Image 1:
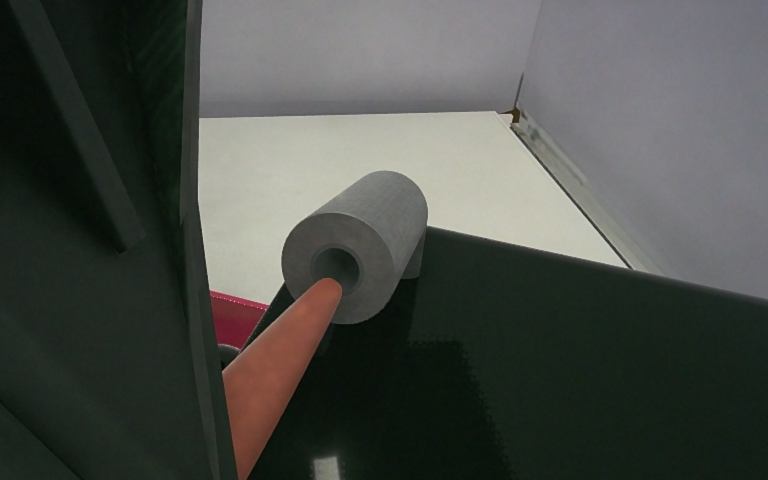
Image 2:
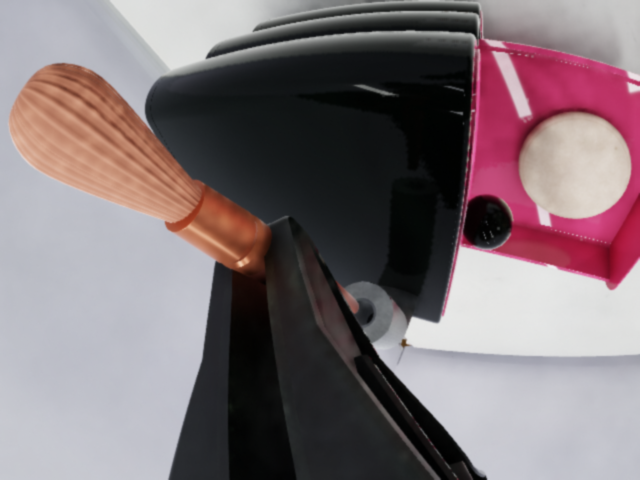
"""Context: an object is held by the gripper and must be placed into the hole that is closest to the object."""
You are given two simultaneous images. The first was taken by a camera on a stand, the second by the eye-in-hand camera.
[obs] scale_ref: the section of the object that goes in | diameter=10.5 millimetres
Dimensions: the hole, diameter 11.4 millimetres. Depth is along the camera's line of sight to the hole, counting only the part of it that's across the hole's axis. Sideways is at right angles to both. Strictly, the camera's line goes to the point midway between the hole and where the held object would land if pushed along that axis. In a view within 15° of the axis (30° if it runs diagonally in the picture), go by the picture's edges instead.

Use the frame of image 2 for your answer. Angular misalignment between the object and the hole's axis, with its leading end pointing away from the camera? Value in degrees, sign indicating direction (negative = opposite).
-1
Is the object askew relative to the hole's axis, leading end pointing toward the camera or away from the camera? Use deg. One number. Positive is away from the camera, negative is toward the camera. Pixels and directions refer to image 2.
-1
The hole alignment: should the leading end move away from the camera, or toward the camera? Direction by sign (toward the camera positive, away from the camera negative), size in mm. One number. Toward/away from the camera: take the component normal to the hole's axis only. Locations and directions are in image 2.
1.6
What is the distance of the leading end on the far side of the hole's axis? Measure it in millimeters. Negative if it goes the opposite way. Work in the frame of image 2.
1.6
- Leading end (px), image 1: [330, 288]
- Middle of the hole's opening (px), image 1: [336, 270]
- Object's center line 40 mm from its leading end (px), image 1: [251, 392]
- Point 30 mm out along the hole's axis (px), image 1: [288, 327]
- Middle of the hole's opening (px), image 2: [361, 313]
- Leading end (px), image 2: [352, 307]
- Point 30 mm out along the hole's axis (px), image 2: [340, 300]
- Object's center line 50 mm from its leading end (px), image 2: [298, 276]
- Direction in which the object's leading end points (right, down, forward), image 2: [0.38, 0.37, 0.85]
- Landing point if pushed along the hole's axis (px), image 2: [358, 310]
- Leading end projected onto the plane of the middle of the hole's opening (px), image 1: [342, 273]
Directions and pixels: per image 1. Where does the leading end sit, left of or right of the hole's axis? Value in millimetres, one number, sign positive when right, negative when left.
1.4
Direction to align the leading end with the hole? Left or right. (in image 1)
Left
